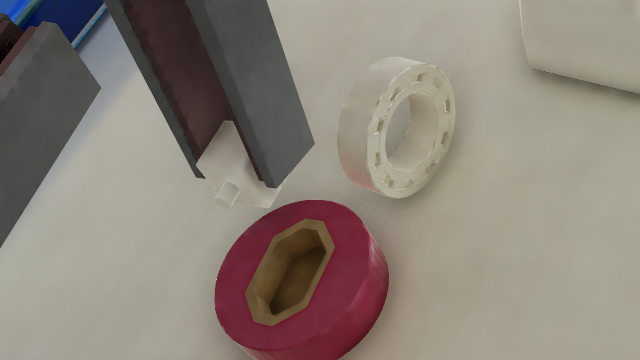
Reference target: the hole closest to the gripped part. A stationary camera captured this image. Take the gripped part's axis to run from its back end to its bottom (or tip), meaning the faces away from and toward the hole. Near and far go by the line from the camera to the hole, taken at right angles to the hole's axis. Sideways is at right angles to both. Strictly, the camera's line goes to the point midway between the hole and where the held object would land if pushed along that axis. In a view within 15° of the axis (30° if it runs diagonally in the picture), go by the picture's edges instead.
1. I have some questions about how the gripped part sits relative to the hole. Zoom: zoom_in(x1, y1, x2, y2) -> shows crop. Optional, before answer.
zoom_in(190, 90, 460, 360)
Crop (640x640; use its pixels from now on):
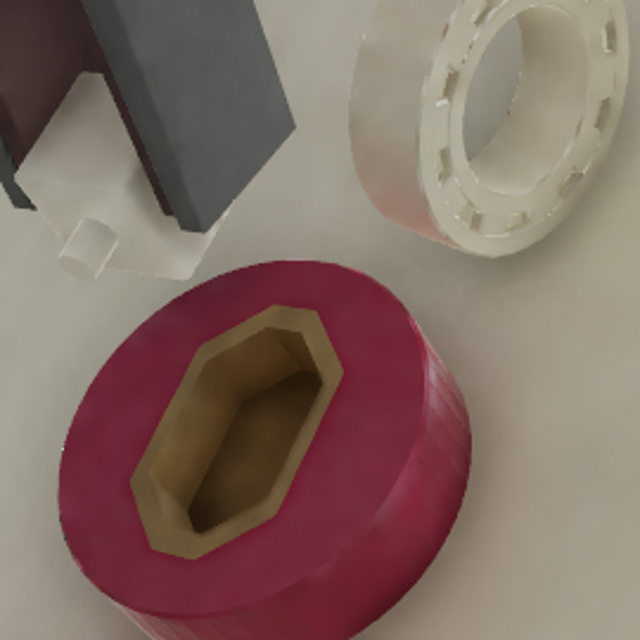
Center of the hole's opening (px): (235, 427)
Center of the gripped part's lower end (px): (166, 220)
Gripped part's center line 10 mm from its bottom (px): (128, 167)
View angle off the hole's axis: 43°
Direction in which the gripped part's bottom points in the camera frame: [0.40, 0.62, 0.67]

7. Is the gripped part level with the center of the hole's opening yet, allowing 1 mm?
No
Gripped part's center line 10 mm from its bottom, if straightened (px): (126, 170)
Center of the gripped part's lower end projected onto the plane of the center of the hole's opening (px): (259, 335)

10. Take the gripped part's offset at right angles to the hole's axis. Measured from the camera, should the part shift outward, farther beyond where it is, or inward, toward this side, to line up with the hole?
Inward

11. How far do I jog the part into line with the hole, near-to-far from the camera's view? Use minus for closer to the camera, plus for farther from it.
-9.6 mm

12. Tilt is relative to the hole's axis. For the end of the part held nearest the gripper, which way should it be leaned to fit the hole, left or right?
left

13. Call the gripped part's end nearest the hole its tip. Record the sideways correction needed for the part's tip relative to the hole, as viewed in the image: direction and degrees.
Right, 2°

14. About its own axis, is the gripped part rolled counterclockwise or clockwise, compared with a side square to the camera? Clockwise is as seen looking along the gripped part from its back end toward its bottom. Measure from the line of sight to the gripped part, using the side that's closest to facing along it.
Counterclockwise

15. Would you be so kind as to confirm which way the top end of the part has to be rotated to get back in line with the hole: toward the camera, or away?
Toward

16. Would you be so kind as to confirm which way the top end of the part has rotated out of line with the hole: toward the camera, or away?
Away
